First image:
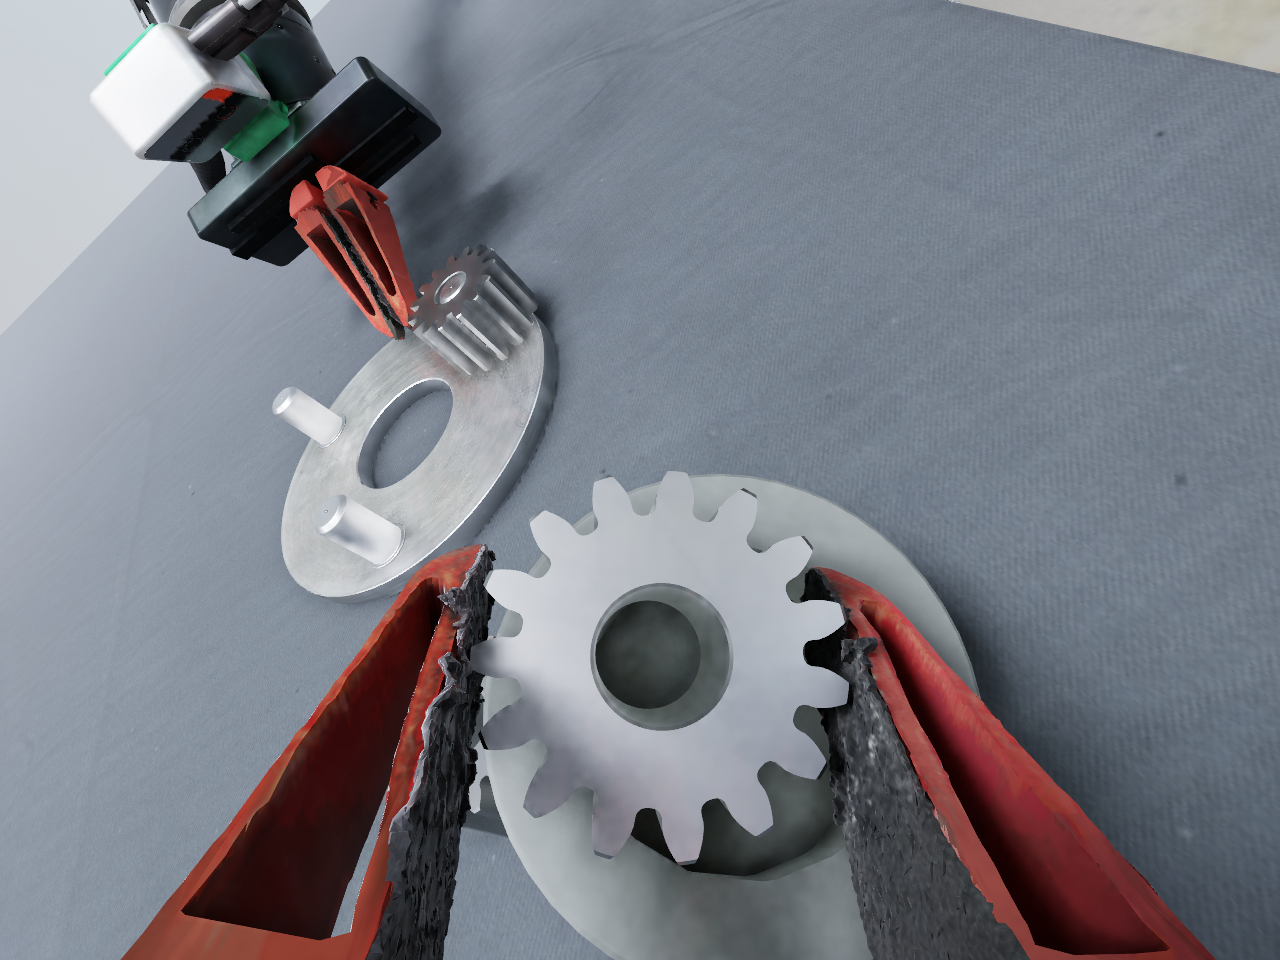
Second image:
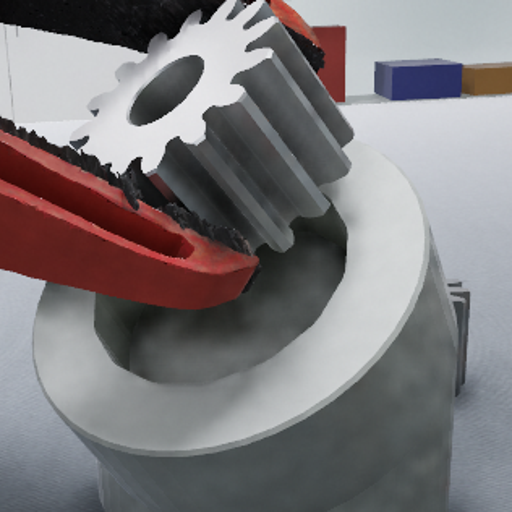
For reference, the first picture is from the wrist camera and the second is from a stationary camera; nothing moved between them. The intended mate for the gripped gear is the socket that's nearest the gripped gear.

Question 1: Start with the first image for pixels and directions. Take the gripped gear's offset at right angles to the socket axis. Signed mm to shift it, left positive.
-13.4 mm

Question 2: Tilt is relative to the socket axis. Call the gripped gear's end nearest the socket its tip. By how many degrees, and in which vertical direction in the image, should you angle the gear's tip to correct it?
13° down

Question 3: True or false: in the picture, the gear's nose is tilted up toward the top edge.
True

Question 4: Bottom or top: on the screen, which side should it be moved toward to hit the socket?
bottom

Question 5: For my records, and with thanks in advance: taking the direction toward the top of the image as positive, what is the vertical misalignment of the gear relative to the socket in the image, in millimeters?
+4.9 mm
